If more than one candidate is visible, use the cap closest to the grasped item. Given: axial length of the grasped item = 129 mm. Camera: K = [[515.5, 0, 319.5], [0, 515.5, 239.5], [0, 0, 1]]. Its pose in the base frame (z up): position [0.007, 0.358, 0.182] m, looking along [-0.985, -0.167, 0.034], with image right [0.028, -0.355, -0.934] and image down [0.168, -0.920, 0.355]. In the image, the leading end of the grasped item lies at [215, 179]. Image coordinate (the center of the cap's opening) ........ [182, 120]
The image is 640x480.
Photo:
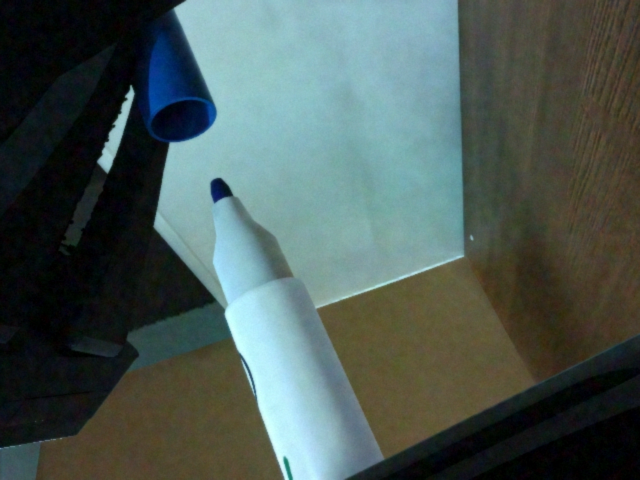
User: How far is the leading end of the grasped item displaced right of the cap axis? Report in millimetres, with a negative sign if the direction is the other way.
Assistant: 2.0

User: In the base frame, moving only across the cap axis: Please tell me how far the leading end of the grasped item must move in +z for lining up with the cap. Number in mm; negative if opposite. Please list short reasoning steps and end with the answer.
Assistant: Move right ≈ -2.0 mm, along [-0.19, -0.03, -0.98]
Move away from the camera ≈ 1.8 mm, along [-0.87, -0.46, 0.18]
z: -2.0 × -0.98 + 1.8 × 0.18 = 2.3 mm
=> 2.3

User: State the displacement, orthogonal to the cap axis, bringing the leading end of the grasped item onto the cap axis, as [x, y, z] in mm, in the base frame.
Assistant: [-1.2, -0.8, 2.3]

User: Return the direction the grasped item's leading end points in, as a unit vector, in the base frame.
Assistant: [-0.52, 0.85, 0.09]

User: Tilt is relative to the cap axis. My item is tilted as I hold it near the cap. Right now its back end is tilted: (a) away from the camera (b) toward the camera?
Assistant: b

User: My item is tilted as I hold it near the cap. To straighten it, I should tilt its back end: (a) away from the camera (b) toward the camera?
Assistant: a

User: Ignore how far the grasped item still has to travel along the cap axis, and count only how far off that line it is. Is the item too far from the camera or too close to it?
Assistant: Too close to the camera, by 1.8 mm.

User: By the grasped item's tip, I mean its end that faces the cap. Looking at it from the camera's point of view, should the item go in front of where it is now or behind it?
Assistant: behind

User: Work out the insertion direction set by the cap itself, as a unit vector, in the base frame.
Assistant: [-0.46, 0.89, 0.06]
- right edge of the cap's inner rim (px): [212, 110]
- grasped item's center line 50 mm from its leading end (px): [313, 417]
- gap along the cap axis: 16.8 mm
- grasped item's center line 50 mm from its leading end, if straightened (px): [309, 420]
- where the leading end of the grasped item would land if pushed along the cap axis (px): [189, 113]
